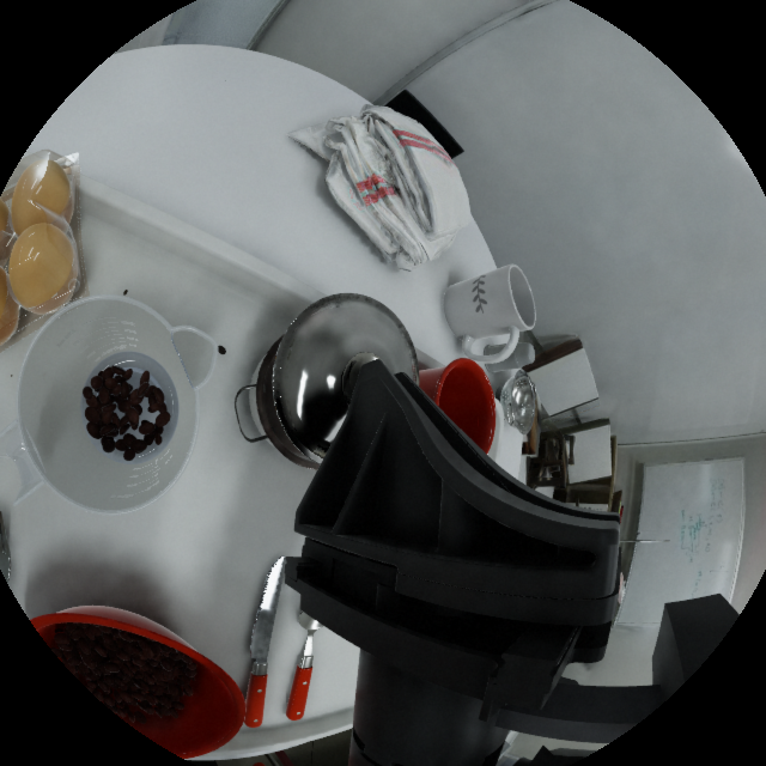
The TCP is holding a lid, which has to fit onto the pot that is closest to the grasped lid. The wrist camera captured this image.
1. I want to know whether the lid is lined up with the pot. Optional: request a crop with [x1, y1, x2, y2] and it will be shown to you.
[150, 240, 470, 560]
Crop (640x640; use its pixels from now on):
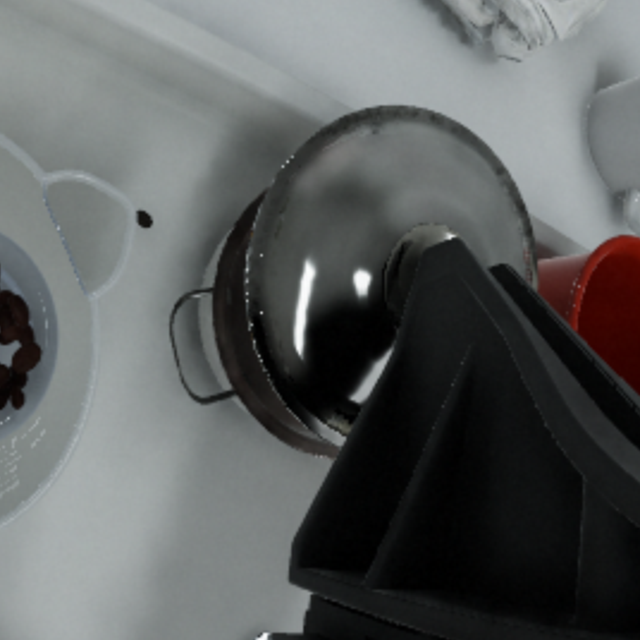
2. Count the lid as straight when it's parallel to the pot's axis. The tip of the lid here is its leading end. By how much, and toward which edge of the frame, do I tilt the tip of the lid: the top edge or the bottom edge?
7° toward the bottom edge
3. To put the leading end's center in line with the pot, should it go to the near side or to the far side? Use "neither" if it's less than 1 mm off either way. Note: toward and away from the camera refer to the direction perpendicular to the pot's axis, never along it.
Far side
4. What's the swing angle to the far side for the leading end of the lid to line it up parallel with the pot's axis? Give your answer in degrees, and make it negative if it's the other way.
-1
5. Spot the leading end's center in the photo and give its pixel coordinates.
(415, 283)
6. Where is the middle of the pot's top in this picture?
(356, 310)
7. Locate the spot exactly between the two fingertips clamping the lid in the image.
(466, 255)
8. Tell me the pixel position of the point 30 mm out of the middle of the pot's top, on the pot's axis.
(409, 304)
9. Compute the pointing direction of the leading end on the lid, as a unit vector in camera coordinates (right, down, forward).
[-0.65, -0.03, 0.76]
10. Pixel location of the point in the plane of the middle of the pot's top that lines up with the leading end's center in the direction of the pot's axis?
(332, 296)
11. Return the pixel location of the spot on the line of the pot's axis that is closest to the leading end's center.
(442, 300)
